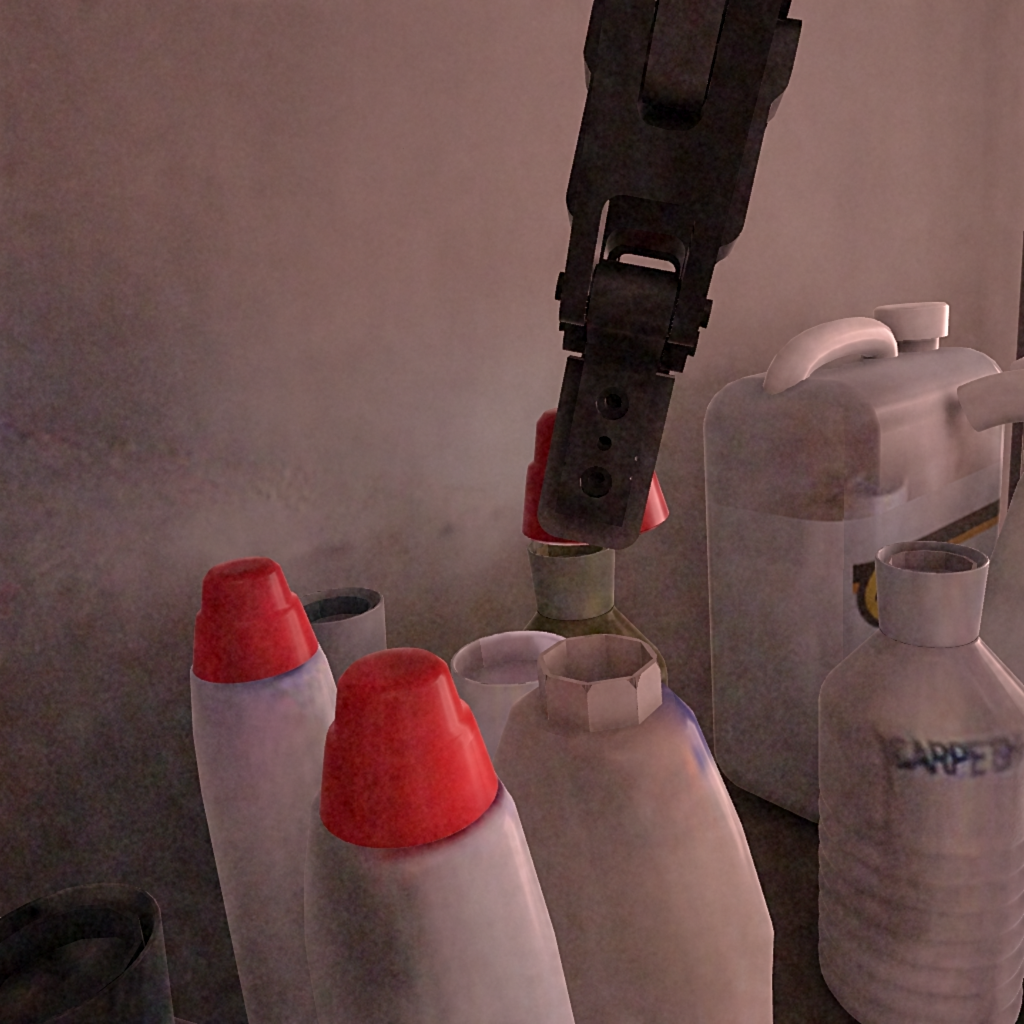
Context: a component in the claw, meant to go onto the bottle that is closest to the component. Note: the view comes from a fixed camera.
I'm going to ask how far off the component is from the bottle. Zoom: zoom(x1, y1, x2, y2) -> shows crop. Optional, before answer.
zoom(470, 460, 740, 730)
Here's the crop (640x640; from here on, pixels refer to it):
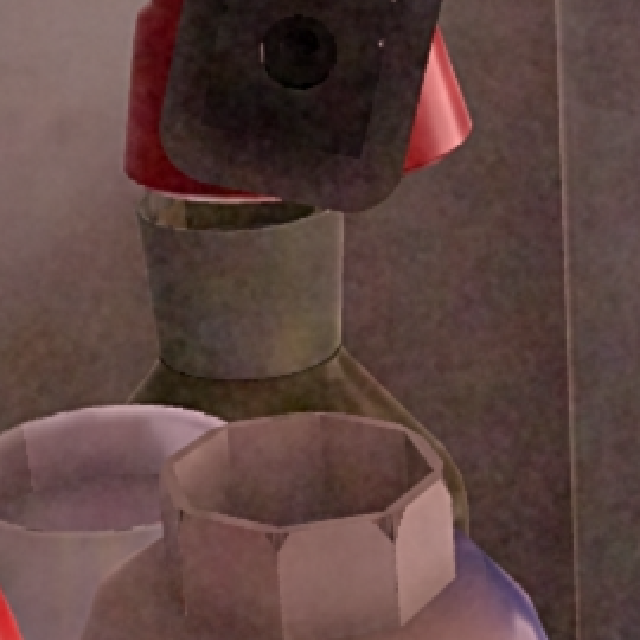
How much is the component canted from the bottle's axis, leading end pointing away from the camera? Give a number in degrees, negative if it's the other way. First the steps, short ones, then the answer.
Leading end at (296, 152)
10 mm back along its center line: (284, 56)
If it were straight, that would be at (290, 56)
The difference has a component of 0.5 px away from the camera
At about 2.35 px/mm, that's 0.5 / 2.35 = 0.2 mm
Its top leans asin(0.2 / 10) = 1° that way, so its leading end points toward the camera
=> -1
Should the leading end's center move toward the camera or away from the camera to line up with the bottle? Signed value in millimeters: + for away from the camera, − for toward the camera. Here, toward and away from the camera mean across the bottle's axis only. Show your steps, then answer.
Leading end at (296, 152), bottle at (300, 467)
Gap along the axis ≈ 28.1 mm
Pushed straight on, it lands at (314, 412)
Its miss has a component of 54.8 px away from the camera
Scale that way ≈ 4.08 px/mm
Offset = 54.8 / 4.08 = 13.4 mm
=> -13.4
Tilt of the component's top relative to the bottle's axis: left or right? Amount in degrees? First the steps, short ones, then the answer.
Leading end at (296, 152)
10 mm back along its center line: (284, 56)
If it were straight, that would be at (290, 56)
The difference has a component of 5.7 px left
At about 10.11 px/mm, that's 5.7 / 10.11 = 0.6 mm
Its top leans asin(0.6 / 10) = 3° that way, so its leading end points right
=> left, 3°
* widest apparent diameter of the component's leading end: 350 px
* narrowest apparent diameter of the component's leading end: 89 px
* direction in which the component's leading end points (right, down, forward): [0.14, 0.96, 0.23]
